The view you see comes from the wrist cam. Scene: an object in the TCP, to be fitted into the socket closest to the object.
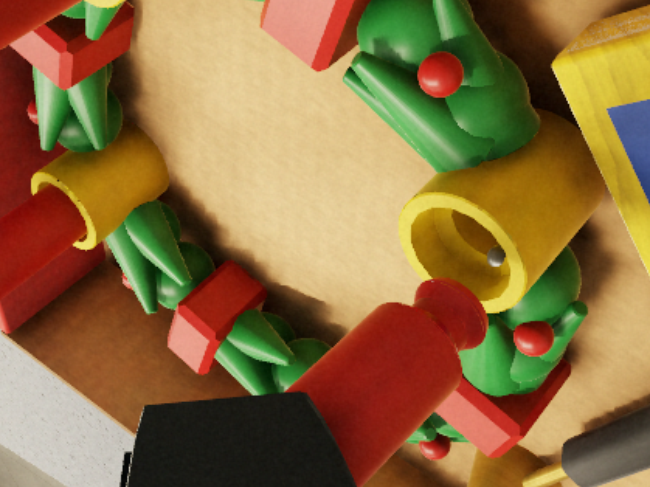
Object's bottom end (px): (457, 307)
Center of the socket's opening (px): (458, 255)
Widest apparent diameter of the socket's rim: 115 px
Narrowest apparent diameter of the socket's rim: 72 px
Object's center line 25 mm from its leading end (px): (348, 413)
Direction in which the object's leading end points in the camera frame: [0.69, -0.55, 0.47]
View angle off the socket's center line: 51°
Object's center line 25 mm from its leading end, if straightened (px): (358, 418)
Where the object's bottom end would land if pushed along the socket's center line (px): (504, 254)

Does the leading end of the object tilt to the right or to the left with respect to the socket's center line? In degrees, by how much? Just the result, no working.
Right, 3°

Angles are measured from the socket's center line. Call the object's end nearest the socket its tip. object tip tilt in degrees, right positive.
3

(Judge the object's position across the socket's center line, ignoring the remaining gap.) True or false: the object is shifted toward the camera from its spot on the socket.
True

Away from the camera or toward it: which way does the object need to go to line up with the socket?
away
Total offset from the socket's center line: 9.1 mm
